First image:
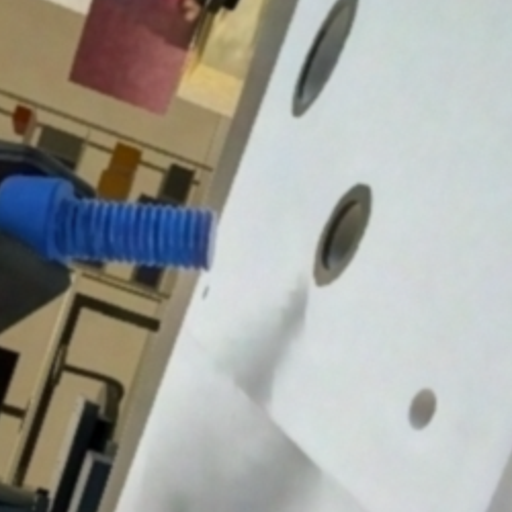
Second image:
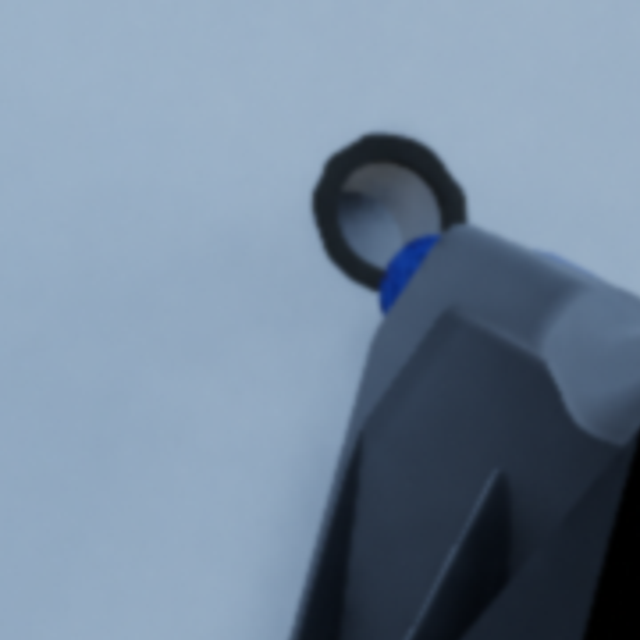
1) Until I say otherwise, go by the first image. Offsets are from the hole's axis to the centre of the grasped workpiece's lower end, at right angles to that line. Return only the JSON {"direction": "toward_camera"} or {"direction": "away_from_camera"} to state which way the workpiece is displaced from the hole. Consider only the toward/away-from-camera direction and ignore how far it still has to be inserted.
{"direction": "away_from_camera"}

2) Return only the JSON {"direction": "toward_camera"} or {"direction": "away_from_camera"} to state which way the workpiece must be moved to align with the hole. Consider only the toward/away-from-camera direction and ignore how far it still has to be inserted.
{"direction": "toward_camera"}

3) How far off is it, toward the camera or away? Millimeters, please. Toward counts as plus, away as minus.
-7 mm

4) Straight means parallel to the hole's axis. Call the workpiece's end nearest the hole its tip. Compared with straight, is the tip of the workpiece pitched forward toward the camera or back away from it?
The tip is pitched forward toward the camera.

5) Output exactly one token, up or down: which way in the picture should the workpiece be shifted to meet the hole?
up

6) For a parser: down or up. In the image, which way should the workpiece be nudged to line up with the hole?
up

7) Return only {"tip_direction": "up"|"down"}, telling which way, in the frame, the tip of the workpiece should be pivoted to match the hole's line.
{"tip_direction": "down"}
